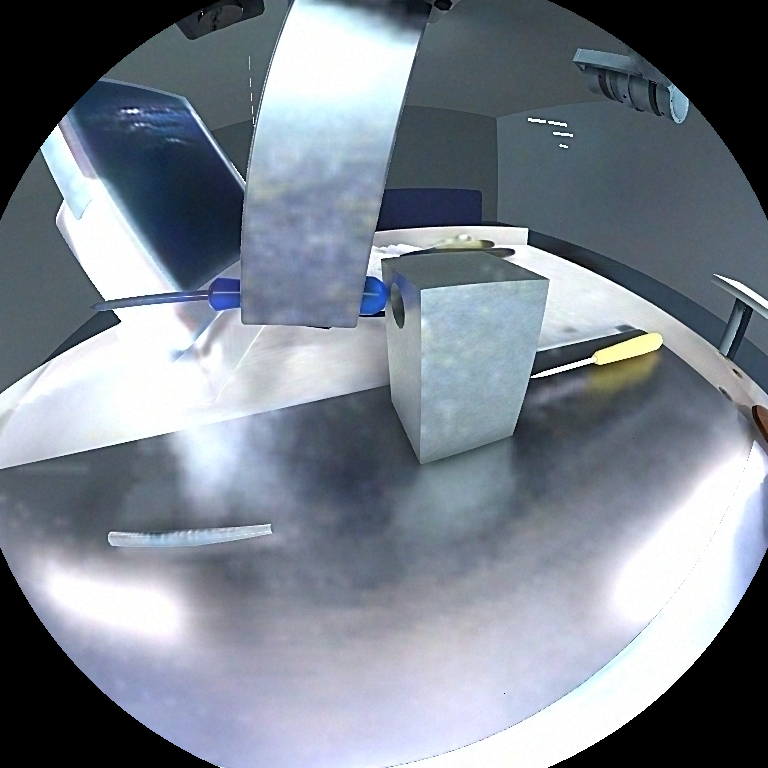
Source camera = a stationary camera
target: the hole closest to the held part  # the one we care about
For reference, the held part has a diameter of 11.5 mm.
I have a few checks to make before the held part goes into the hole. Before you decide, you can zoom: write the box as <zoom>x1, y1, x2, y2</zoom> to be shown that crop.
<zoom>320, 250, 430, 360</zoom>
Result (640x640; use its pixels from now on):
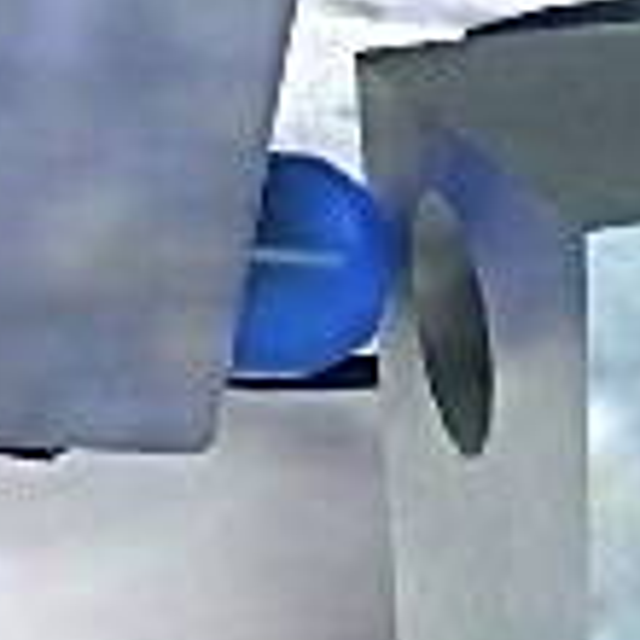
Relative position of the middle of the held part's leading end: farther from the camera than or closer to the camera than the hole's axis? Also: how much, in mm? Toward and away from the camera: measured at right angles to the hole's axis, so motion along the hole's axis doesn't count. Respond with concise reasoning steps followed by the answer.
Leading end at [366, 271], hole at [449, 325]
Gap along the axis ≈ 1.3 mm
Pushed straight in, it lands at [392, 267]
Its miss has a component of 46.8 px farther from the camera
Scale that way ≈ 5.03 px/mm
Offset = 46.8 / 5.03 = 9.3 mm
Answer: 9.3 mm farther
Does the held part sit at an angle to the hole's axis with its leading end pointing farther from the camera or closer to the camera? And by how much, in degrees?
5° farther
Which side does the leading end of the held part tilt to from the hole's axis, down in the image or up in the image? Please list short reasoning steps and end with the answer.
Leading end at [366, 271]
10 mm back along its center line: [172, 259]
If it were straight, that would be at [173, 303]
The difference has a component of 43.0 px up in the image
At about 19.84 px/mm, that's 43.0 / 19.84 = 2.2 mm
Its tail end leans asin(2.2 / 10) = 13° that way, so its leading end points down in the image
Answer: Down
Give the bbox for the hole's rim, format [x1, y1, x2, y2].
[411, 191, 493, 457]
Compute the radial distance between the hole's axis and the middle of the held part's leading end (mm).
9.9
